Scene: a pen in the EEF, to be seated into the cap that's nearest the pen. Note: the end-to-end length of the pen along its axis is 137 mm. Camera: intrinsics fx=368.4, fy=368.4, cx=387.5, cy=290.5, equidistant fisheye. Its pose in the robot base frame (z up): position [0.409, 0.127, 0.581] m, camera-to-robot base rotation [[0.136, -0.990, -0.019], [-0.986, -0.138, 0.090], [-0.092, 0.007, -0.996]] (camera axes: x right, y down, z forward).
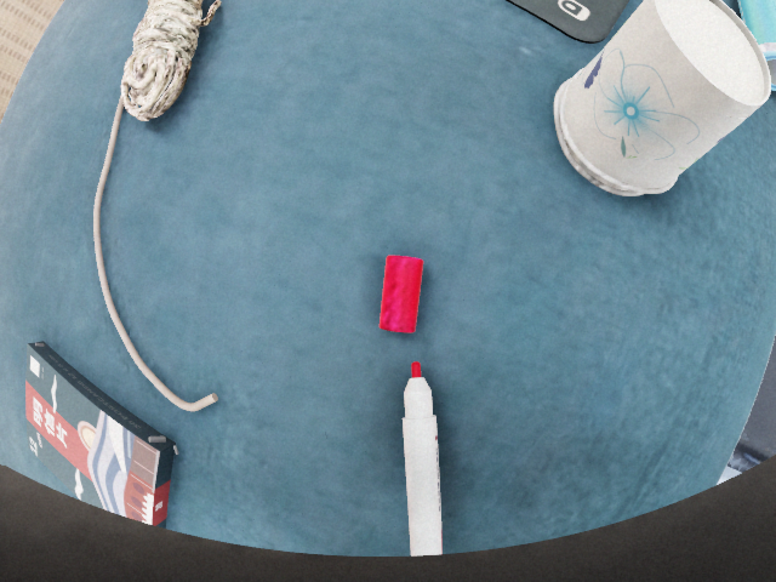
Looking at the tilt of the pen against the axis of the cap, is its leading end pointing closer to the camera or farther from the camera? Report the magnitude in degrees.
Farther, 15 degrees
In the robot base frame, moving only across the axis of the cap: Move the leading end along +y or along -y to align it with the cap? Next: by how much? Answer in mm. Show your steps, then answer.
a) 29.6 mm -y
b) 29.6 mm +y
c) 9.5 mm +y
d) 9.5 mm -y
Move right ≈ -9.5 mm, along [0.03, -1.00, -0.02]
Move farther from the camera ≈ -0.3 mm, along [0.00, 0.02, -1.00]
y: -9.5 × -1.0 + -0.3 × 0.02 = 9.5 mm
Answer: c
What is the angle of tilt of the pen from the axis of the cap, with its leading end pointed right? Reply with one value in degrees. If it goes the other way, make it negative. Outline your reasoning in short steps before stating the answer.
Leading end at (415, 361)
50 mm back along its center line: (422, 474)
If it were straight, that would be at (401, 463)
The difference has a component of 20.3 px right
At about 2.23 px/mm, that's 20.3 / 2.23 = 9.1 mm
Its back end leans asin(9.1 / 50) = 10° that way, so its leading end points left
Answer: -10
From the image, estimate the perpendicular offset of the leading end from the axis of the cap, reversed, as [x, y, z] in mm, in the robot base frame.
[-0.3, 9.5, 0.5]
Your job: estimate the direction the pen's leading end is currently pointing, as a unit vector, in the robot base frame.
[0.94, 0.21, -0.25]
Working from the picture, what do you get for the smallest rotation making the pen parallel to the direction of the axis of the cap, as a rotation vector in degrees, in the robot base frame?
[0, -15, -11]
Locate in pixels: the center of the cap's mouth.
(397, 329)
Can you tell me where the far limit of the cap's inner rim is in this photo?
(397, 327)
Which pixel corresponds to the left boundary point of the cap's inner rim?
(381, 327)
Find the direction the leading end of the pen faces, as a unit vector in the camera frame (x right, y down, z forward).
[-0.06, -0.97, 0.25]
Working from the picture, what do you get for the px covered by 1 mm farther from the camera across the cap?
0.3
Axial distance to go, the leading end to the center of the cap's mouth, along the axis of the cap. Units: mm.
13.0 mm
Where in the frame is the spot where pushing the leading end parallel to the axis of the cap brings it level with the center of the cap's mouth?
(419, 332)
